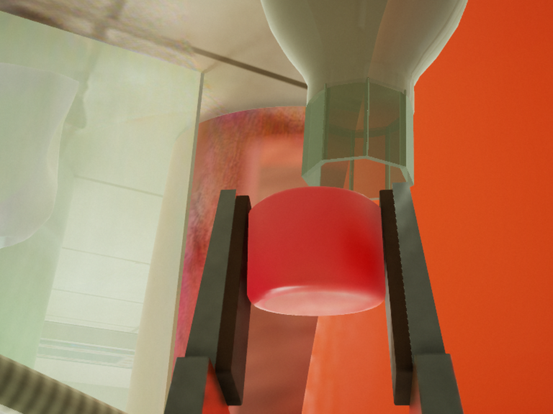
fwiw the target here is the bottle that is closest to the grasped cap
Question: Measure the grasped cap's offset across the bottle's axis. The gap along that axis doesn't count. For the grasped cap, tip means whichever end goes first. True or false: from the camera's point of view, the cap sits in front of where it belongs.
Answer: False

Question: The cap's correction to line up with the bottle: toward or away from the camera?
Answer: Toward

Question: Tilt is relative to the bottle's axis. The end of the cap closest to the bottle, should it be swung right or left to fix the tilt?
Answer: It should be swung right.

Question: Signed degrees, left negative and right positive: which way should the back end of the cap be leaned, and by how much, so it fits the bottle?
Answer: -4°

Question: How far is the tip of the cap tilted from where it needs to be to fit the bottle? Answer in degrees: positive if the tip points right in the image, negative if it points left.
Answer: -4°

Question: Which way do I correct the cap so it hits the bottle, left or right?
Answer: right

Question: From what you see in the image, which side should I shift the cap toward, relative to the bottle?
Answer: The right

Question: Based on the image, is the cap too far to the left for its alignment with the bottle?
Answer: Yes
